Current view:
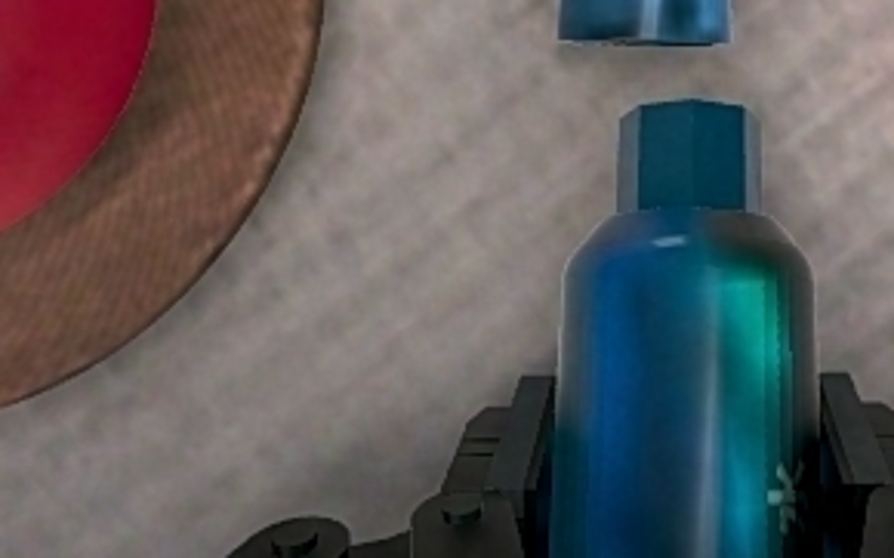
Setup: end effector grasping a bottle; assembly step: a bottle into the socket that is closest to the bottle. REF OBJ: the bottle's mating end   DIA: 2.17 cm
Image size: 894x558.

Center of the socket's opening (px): (645, 43)
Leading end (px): (690, 120)
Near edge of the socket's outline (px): (643, 42)
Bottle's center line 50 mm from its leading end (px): (687, 439)
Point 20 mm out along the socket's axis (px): (642, 164)
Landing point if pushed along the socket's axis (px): (691, 44)
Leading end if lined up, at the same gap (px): (643, 119)
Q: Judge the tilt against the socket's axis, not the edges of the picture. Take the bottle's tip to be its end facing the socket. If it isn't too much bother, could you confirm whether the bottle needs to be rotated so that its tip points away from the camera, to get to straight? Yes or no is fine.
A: No
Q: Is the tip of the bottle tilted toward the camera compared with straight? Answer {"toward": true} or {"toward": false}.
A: {"toward": false}
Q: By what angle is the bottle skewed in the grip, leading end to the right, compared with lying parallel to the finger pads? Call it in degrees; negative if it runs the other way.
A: 0
